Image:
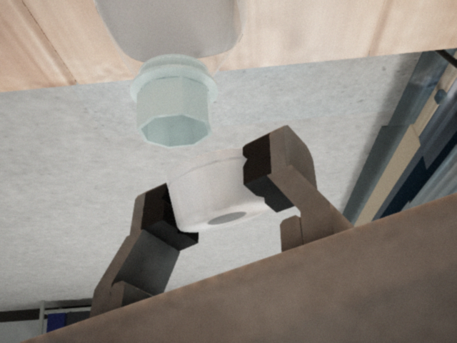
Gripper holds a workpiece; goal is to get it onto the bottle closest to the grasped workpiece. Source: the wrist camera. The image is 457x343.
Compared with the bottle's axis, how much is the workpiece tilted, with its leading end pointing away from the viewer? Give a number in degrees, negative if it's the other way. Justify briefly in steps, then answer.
If it were straight, the workpiece would be seen about 66° from end-on
It's seen about 72° from end-on
Its rear end leans 72 - 66 = 6° away from the viewer, so its leading end points toward the viewer
Answer: -6
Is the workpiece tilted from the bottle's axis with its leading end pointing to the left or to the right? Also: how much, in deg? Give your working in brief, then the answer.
Leading end at (213,167)
10 mm back along its center line: (221,196)
If it were straight, that would be at (214,196)
The difference has a component of 6.3 px to the right
At about 3.13 px/mm, that's 6.3 / 3.13 = 2.0 mm
Its rear end leans asin(2.0 / 10) = 12° that way, so its leading end points to the left
Answer: 12° left
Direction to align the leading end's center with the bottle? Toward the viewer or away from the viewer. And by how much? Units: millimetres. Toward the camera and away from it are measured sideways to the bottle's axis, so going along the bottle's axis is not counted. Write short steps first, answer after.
Leading end at (213,167), bottle at (175,132)
Gap along the axis ≈ 15.4 mm
Pushed straight on, it lands at (210,125)
Its miss has a component of 5.1 px toward the viewer
Scale that way ≈ 1.4 px/mm
Offset = 5.1 / 1.4 = 3.6 mm
Answer: 3.6 mm away
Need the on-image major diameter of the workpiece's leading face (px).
98
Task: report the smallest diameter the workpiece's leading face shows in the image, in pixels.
29
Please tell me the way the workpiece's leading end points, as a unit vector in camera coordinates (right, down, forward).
[-0.26, -0.92, 0.29]
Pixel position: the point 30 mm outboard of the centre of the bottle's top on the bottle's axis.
(177,215)
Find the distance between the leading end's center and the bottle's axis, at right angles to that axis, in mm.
12.6
